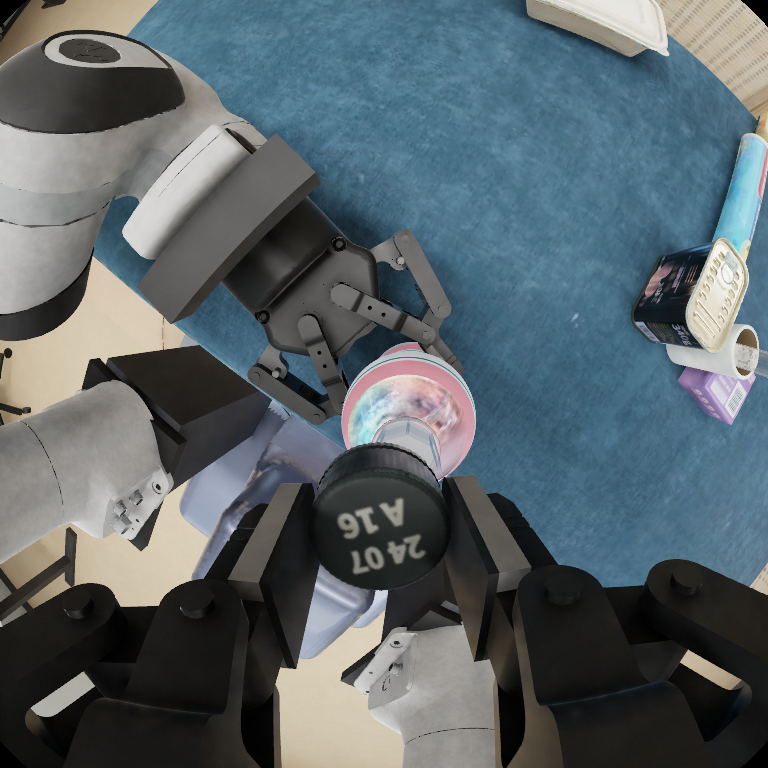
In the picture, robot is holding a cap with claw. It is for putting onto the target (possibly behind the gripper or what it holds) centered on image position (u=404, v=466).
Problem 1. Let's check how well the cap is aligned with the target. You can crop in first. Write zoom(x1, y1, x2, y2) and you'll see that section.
zoom(230, 370, 490, 630)
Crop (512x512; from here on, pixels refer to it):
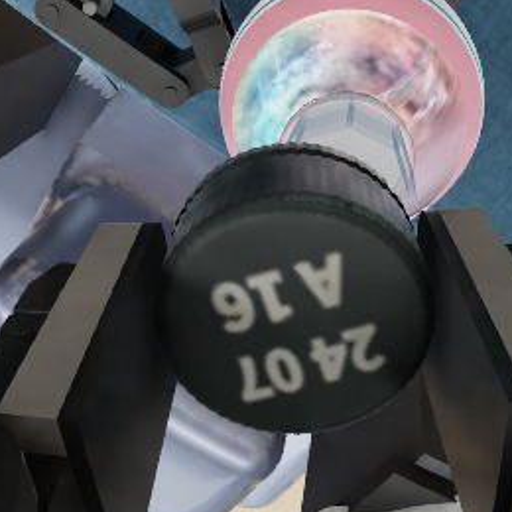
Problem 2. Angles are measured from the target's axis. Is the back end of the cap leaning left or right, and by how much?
Right, 6°
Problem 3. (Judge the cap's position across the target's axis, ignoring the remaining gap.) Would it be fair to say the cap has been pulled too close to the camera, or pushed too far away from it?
pulled
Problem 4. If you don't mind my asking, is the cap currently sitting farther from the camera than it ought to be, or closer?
closer
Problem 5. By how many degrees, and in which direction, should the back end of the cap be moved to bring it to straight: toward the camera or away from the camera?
4°, away from the camera
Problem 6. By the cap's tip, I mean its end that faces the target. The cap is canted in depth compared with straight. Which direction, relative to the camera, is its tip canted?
Away from the camera
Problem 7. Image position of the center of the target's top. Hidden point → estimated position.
(342, 190)
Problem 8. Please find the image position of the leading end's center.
(293, 257)
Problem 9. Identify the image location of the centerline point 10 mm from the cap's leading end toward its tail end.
(294, 293)
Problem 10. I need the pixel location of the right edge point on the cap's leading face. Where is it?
(412, 270)
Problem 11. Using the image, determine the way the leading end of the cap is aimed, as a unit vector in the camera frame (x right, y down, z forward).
[-0.02, -0.10, 0.99]
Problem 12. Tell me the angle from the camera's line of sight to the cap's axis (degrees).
25
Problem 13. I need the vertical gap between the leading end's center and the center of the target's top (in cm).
3.42
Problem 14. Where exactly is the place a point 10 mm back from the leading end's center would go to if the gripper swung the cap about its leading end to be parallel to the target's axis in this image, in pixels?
(284, 297)
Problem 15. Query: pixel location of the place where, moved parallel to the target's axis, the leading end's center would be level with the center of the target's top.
(314, 165)
